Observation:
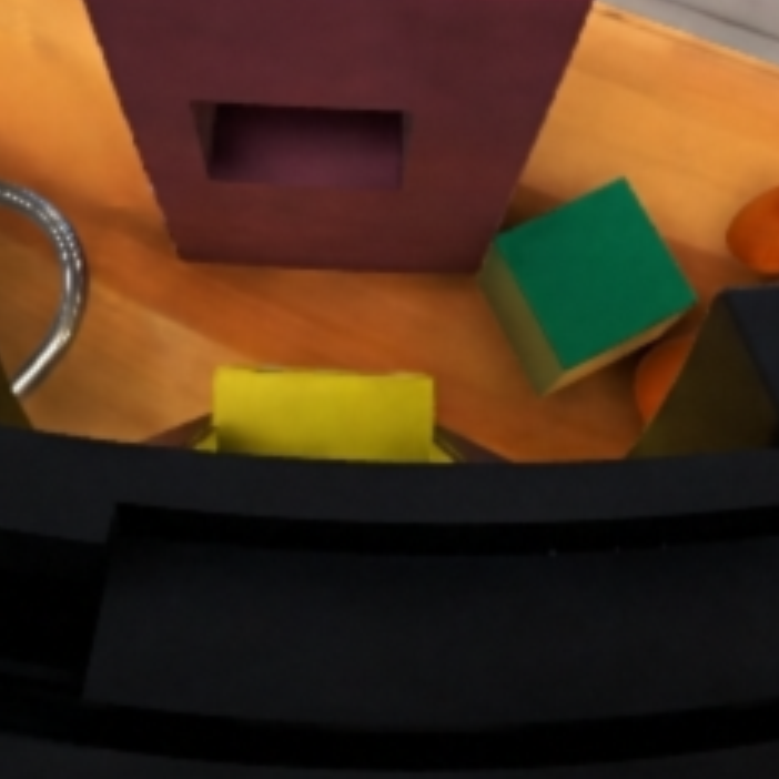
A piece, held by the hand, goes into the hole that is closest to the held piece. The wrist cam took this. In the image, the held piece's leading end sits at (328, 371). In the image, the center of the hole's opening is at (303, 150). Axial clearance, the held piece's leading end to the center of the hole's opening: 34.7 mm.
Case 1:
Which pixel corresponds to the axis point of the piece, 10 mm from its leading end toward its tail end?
(324, 436)
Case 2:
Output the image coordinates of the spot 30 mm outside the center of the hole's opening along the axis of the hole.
(291, 335)
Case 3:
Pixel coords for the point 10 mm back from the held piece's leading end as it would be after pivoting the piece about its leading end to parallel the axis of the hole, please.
(325, 436)
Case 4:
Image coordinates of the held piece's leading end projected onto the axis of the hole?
(289, 365)
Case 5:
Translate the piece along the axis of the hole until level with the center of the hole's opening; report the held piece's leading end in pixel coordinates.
(338, 157)
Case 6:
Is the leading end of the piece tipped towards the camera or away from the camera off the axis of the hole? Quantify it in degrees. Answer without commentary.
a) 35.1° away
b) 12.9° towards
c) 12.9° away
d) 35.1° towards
b
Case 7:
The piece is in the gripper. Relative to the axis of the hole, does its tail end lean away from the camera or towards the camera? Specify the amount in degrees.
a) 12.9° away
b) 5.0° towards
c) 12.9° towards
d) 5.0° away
a
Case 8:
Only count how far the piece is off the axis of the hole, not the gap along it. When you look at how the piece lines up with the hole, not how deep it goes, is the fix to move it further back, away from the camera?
No
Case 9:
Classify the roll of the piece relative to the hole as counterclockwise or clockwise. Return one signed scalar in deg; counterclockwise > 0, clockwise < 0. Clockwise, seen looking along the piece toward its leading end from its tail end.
1.4
